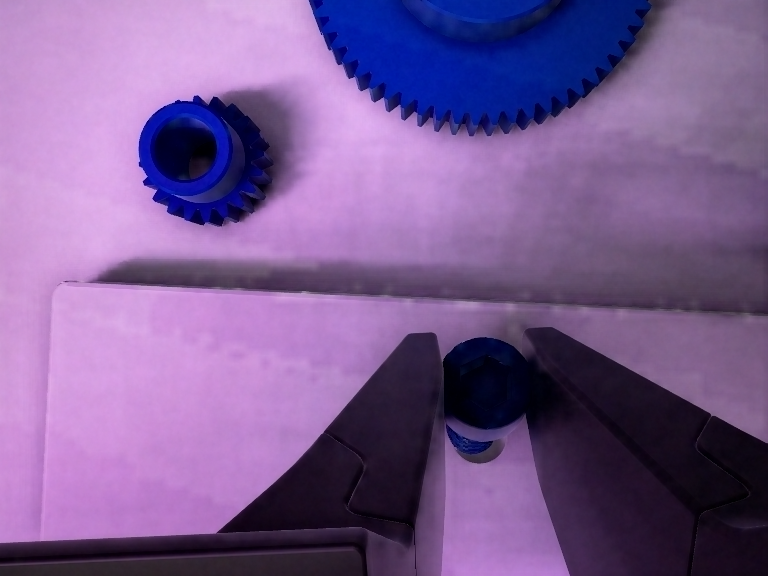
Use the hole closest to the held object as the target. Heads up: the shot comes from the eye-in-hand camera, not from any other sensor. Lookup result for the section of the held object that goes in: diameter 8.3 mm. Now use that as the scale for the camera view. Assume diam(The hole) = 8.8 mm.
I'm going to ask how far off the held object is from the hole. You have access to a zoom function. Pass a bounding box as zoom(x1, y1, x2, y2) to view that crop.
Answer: zoom(380, 350, 580, 550)
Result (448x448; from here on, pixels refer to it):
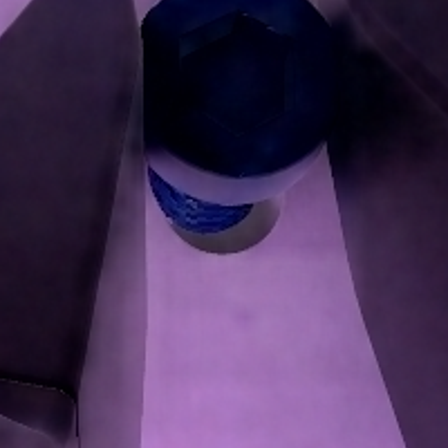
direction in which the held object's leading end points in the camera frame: [0.04, 0.39, 0.92]
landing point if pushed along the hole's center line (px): [200, 169]
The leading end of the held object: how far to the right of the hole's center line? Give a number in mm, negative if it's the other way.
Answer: -1.6
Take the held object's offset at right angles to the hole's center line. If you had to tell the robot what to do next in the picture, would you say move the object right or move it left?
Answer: I'd say move it right.
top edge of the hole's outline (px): [222, 133]
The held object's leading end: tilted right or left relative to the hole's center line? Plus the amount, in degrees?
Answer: 0°
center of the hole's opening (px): [222, 193]
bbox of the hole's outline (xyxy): [162, 134, 282, 252]
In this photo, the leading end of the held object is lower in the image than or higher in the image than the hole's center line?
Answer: higher
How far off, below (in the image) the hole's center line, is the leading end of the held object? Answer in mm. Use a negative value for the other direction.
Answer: -1.8
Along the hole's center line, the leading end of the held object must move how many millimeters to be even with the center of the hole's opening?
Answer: Unclear from nearly end-on: about 0 to 12 mm. A side view would settle it.
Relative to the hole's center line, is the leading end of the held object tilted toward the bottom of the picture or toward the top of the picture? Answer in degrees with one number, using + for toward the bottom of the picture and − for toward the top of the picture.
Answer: 23
